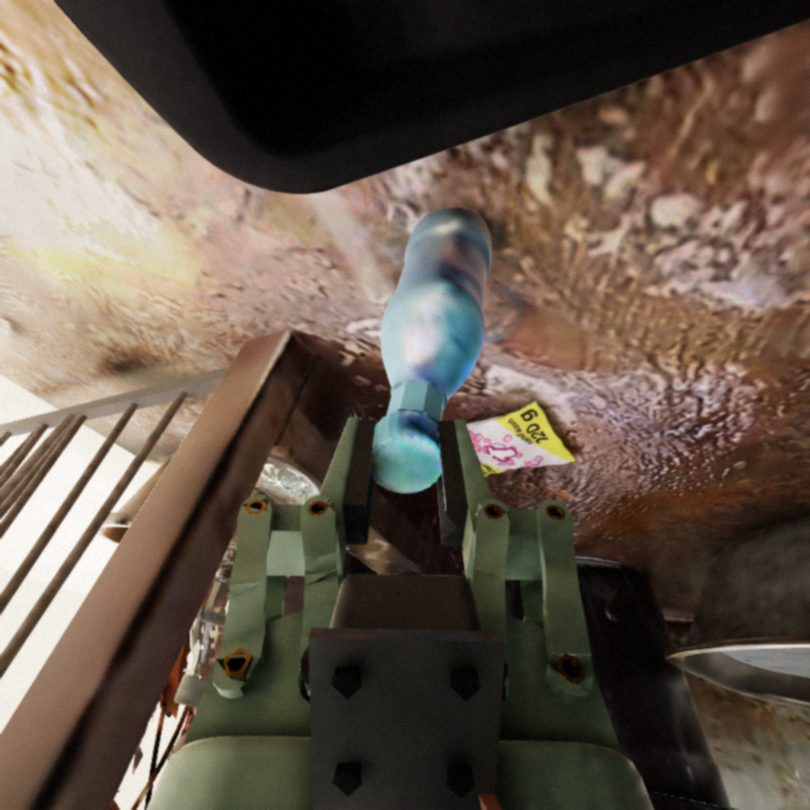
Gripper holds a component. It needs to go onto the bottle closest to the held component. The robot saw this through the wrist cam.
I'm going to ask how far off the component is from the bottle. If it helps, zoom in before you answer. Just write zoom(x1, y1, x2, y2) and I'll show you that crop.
zoom(360, 400, 490, 530)
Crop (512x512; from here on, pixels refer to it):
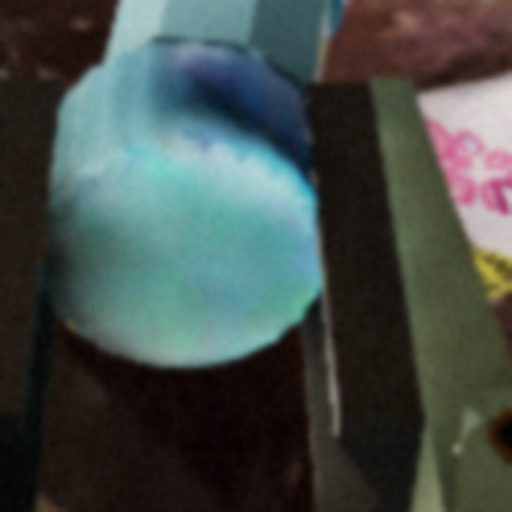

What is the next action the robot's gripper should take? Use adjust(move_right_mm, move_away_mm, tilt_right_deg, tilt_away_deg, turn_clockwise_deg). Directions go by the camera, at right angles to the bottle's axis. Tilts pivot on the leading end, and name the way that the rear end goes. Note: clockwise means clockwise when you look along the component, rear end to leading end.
adjust(1.9, -0.2, -7, 23, 0)
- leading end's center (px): [182, 155]
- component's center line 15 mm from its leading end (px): [182, 237]
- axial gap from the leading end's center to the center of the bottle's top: 7.6 mm
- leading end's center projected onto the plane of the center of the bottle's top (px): [193, 101]
